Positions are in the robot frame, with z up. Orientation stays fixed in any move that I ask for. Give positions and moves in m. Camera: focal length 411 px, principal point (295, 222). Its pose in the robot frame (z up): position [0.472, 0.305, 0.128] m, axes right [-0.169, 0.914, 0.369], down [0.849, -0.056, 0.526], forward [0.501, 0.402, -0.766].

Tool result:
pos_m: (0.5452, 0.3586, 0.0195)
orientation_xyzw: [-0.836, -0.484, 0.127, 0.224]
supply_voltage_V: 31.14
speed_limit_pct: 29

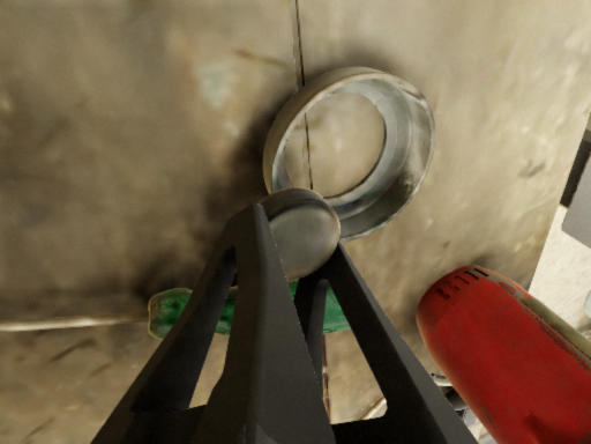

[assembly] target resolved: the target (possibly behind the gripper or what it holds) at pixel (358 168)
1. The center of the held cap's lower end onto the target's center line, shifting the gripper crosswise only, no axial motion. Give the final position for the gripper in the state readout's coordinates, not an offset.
(0.5235, 0.3817, 0.0195)
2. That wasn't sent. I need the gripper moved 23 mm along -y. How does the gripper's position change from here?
(0.0000, -0.0230, 0.0000)
